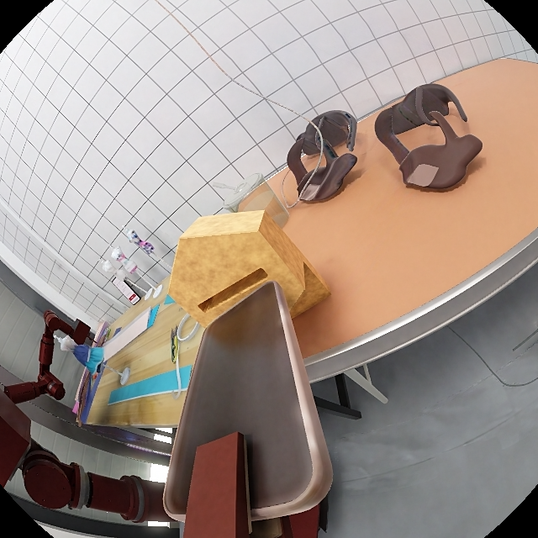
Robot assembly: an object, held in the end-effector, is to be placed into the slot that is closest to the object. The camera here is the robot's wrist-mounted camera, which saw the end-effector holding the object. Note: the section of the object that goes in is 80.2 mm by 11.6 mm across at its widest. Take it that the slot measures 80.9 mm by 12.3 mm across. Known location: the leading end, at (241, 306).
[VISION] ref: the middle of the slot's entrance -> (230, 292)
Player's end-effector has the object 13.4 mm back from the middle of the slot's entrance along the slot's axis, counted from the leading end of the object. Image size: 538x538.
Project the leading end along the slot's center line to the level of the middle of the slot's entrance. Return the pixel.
(243, 296)
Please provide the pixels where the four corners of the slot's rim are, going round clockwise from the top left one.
(196, 305), (261, 267), (270, 277), (205, 313)
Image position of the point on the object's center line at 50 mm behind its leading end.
(238, 341)
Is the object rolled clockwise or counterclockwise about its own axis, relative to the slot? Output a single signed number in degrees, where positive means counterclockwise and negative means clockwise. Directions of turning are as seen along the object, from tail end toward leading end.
1
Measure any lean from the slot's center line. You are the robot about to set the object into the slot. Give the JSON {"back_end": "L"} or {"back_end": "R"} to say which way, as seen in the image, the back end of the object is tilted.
{"back_end": "R"}
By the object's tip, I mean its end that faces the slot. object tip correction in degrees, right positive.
4
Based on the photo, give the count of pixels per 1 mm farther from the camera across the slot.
0.8
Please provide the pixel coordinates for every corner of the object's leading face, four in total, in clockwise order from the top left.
(209, 321), (267, 280), (275, 289), (218, 329)
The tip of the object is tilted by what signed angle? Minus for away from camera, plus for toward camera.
-14°
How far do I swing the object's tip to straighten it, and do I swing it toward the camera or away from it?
14°, toward the camera
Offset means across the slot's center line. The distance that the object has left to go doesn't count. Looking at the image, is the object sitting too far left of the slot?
No
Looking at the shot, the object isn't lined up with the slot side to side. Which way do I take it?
Left
